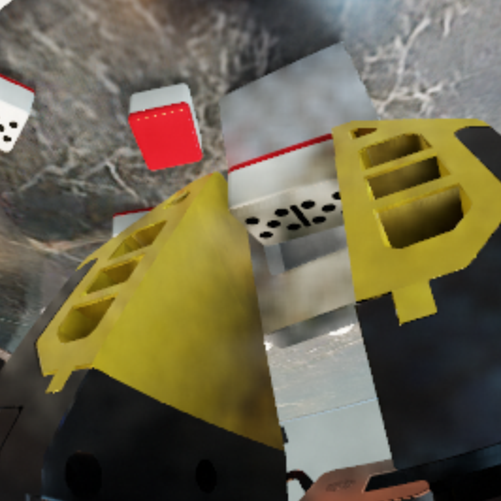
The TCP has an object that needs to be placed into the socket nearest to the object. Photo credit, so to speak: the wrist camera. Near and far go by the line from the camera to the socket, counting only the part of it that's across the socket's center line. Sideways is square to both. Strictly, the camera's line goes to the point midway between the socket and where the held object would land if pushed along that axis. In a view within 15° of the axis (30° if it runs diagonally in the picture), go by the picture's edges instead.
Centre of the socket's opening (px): (320, 225)
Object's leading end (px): (312, 213)
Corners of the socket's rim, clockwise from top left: (258, 220), (369, 174), (390, 229), (270, 277)
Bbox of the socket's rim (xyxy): [258, 174, 390, 277]
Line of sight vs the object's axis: 34.4 degrees
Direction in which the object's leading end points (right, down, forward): [0.29, 0.46, 0.84]
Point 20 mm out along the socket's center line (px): (290, 188)
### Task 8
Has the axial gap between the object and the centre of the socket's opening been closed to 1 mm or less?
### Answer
Yes
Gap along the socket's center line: 0.7 mm
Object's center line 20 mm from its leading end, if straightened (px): (282, 175)
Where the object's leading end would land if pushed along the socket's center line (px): (313, 214)
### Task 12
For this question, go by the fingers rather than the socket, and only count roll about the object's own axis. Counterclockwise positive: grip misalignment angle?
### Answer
-2.4°
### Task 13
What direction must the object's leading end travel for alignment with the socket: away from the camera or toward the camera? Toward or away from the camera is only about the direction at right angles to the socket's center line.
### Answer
Toward
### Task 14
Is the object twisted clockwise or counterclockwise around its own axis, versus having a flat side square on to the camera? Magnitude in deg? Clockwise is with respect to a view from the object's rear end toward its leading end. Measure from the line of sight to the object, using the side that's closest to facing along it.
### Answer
Clockwise, 23.4 degrees
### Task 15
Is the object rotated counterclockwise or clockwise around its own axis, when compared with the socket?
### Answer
Clockwise
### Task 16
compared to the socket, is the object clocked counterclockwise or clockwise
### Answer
clockwise
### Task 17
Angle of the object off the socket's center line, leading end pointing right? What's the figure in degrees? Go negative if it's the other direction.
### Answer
-1.8
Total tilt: 1.9 degrees
